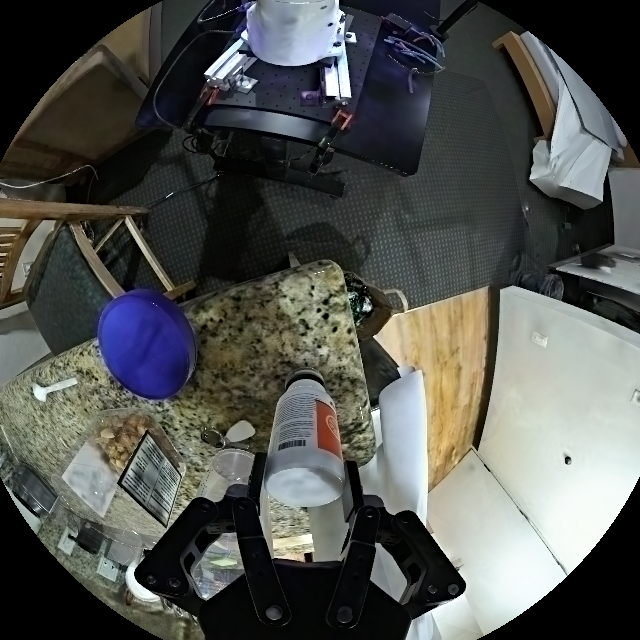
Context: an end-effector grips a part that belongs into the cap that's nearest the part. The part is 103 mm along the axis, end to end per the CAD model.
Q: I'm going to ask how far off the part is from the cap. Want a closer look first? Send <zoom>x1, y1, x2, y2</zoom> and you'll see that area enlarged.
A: <zoom>220, 350, 400, 530</zoom>
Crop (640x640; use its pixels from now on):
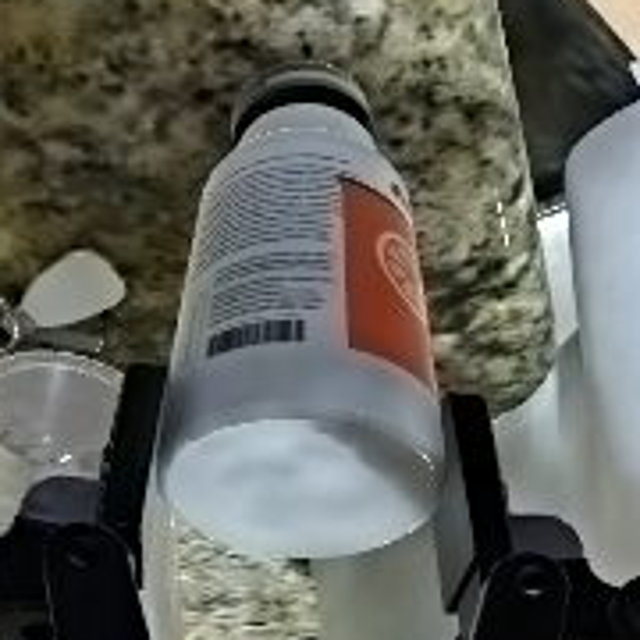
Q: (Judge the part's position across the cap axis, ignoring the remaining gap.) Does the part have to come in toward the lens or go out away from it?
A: out
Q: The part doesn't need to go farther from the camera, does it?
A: Yes, it does.
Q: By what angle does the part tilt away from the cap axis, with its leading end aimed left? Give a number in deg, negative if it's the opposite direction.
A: -5.7
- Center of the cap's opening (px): [304, 145]
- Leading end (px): [306, 162]
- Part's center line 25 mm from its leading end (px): [305, 221]
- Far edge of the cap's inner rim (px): [312, 197]
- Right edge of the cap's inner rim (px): [371, 135]
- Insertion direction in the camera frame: [-0.14, -0.31, 0.94]
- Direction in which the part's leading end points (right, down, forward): [-0.03, -0.30, 0.95]
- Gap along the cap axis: 12.7 mm
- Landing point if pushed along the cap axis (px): [302, 136]
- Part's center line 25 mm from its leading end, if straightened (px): [316, 222]
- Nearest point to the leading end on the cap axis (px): [308, 172]
